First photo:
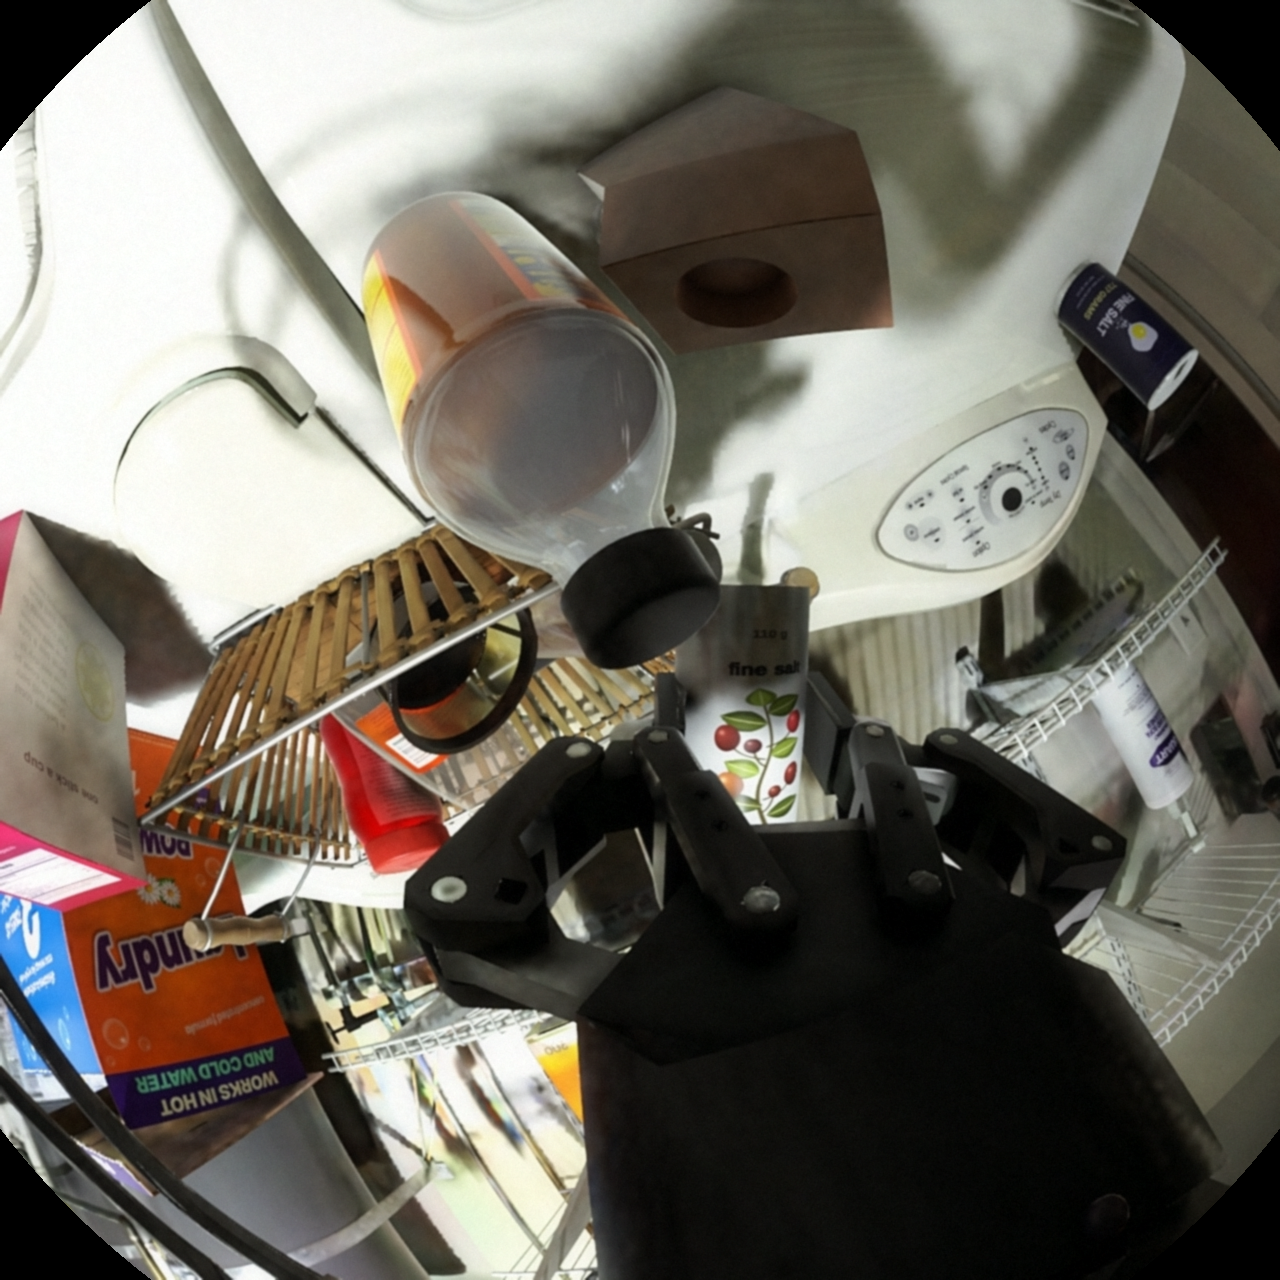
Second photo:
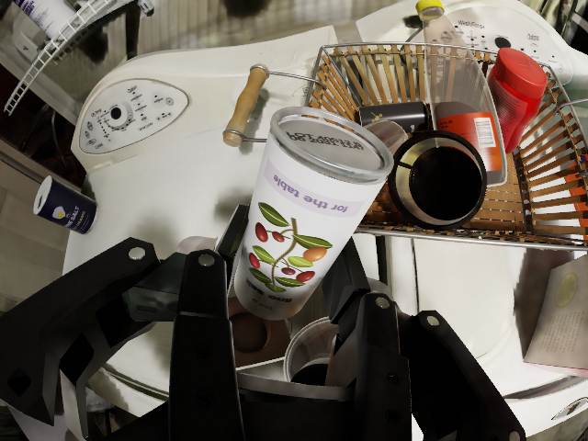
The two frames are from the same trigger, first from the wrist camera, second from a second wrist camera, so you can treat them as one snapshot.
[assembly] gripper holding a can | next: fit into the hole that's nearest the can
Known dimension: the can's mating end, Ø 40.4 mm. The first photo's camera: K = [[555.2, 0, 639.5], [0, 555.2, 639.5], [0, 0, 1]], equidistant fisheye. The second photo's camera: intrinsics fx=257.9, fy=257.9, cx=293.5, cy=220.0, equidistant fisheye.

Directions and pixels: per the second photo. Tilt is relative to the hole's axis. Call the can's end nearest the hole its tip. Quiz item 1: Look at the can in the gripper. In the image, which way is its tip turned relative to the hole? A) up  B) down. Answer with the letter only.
B
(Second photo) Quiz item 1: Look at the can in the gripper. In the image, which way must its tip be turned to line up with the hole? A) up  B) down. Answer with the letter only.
A
